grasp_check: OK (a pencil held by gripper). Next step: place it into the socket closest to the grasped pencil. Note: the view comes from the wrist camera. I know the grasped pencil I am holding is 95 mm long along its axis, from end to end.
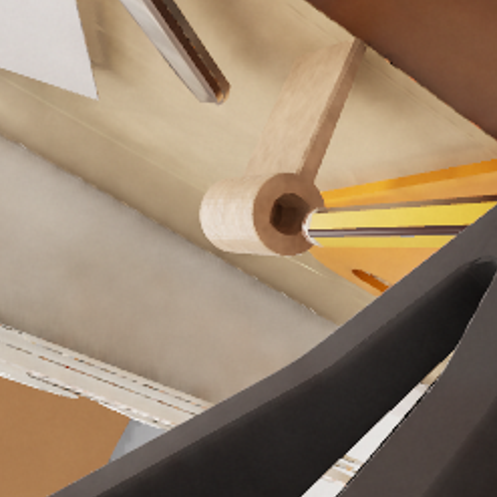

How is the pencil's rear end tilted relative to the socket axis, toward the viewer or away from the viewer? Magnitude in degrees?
Toward, 4°
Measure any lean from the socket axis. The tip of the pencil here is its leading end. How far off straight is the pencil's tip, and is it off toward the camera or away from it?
4°, away from the camera
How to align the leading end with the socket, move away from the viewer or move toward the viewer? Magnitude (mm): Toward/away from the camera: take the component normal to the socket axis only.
Toward, 1 mm
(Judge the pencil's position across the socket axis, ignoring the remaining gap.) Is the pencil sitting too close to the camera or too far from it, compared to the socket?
Too far
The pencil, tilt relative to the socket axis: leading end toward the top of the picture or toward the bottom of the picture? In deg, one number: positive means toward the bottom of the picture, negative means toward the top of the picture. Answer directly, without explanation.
1
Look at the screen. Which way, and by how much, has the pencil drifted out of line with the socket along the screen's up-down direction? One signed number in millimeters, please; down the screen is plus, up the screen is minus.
+2 mm
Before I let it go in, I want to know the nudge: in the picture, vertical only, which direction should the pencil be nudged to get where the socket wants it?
Up
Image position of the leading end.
(316, 227)
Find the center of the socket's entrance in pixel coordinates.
(290, 214)
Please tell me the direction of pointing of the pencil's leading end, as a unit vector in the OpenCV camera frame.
[-0.46, -0.02, 0.89]
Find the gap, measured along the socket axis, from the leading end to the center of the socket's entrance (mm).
9 mm
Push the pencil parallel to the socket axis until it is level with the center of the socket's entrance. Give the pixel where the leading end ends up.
(293, 226)
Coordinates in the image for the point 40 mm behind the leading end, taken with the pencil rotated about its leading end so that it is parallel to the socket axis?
(456, 230)
